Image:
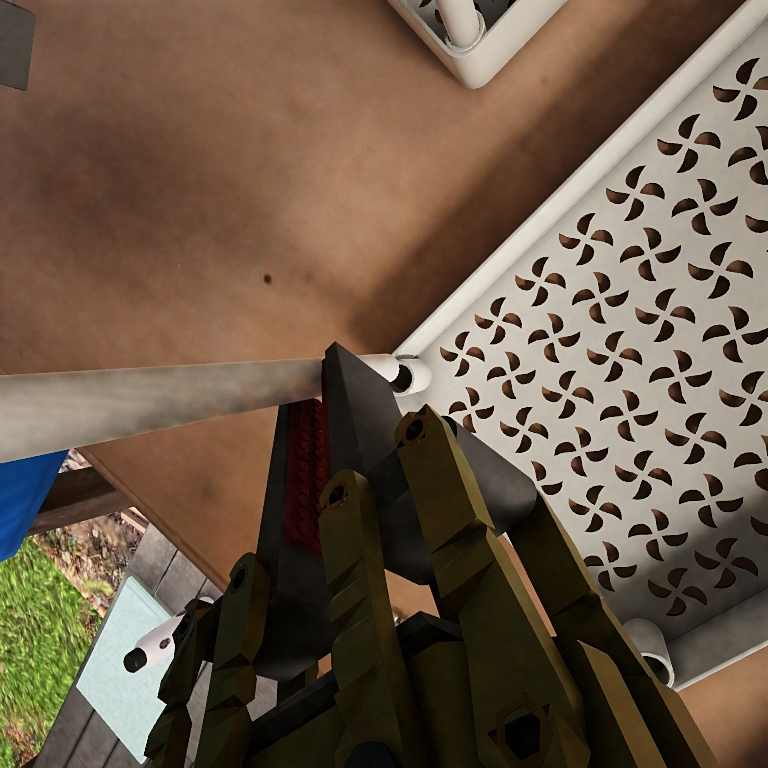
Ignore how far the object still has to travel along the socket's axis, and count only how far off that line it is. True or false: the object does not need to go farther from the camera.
True
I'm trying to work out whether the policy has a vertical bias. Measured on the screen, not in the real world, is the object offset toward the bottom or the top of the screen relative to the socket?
Top
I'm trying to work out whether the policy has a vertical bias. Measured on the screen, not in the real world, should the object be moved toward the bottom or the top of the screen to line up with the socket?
Bottom
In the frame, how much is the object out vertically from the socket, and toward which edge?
4.9 mm, toward the top edge
